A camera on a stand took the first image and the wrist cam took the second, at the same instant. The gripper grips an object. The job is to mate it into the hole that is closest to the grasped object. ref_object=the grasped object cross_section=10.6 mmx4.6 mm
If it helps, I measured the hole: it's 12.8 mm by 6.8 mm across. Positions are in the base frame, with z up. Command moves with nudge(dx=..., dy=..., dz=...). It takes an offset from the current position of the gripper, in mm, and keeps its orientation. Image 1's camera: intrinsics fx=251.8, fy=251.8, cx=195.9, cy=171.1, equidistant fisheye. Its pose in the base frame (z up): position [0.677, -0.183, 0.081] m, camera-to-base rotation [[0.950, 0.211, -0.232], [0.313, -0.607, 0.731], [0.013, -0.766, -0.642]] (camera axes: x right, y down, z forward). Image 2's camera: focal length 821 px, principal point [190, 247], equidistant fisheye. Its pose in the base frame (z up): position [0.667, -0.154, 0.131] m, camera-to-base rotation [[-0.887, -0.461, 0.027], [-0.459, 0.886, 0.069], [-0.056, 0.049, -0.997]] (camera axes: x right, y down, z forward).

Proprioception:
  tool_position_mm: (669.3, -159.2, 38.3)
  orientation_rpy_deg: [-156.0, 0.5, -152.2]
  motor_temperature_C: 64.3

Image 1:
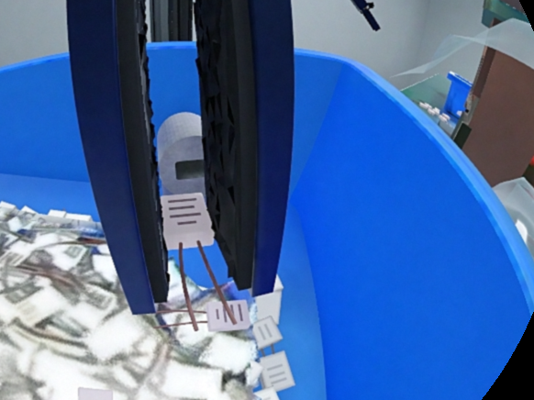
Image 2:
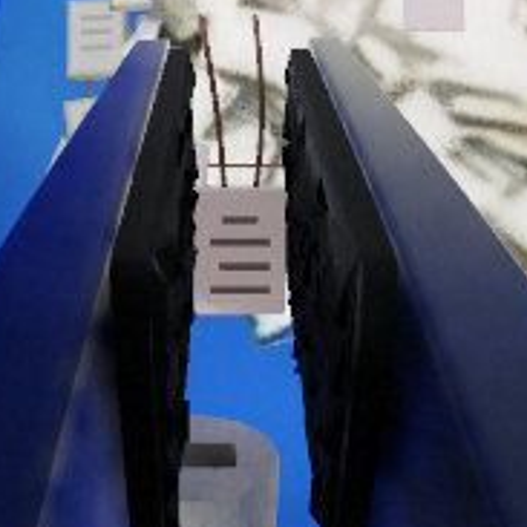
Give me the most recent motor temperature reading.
64.3 C
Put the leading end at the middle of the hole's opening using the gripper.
nudge(dx=-3.3, dy=20.8, dz=-6.8)
